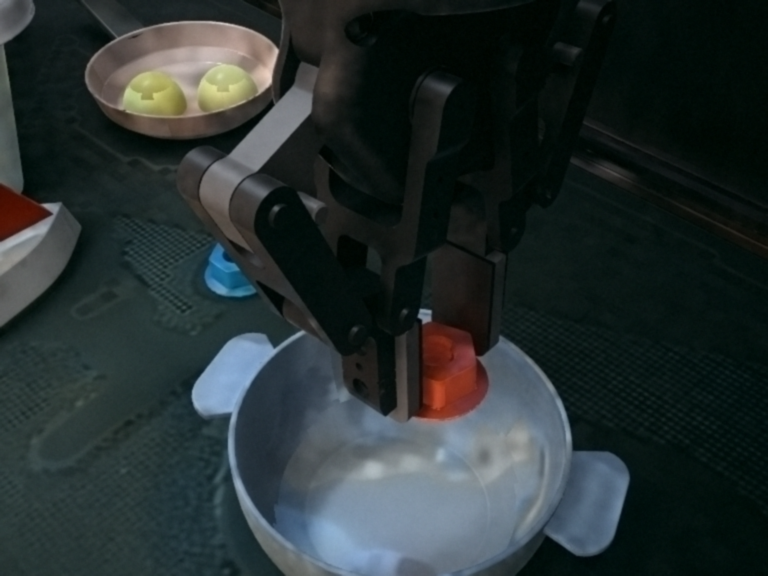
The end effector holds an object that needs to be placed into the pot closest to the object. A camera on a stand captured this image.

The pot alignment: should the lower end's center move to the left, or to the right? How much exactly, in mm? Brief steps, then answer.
Lower end at (434, 381), pot at (400, 425)
Gap along the axis ≈ 31.0 mm
Pushed straight in, it lands at (429, 442)
Its miss has a component of 30.3 px to the right
Scale that way ≈ 2.99 px/mm
Offset = 30.3 / 2.99 = 10.1 mm
=> 10.1 mm left

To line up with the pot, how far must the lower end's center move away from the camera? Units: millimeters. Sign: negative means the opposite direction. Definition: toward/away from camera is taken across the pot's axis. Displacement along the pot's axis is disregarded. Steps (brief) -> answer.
Lower end at (434, 381), pot at (400, 425)
Gap along the axis ≈ 31.0 mm
Pushed straight in, it lands at (429, 442)
Its miss has a component of 15.2 px nearer to the camera
Scale that way ≈ 2.39 px/mm
Offset = 15.2 / 2.39 = 6.4 mm
=> 6.4

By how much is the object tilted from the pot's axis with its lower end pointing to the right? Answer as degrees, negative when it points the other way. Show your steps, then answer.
Lower end at (434, 381)
10 mm back along its center line: (434, 357)
If it were straight, that would be at (436, 359)
The difference has a component of 1.3 px to the left
At about 3.33 px/mm, that's 1.3 / 3.33 = 0.4 mm
Its tail end leans asin(0.4 / 10) = 2° that way, so its lower end points to the right
=> 2

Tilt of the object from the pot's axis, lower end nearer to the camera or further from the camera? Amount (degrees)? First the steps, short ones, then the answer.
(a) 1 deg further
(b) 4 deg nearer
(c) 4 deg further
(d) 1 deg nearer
If it were straight, the object would be seen about 41° from end-on
It's seen about 45° from end-on
Its tail end leans 45 - 41 = 4° further from the camera, so its lower end points nearer to the camera
=> b

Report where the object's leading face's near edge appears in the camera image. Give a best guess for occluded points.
(432, 421)

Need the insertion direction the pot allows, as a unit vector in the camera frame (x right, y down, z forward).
[-0.01, 0.73, 0.68]

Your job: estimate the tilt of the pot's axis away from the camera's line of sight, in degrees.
38
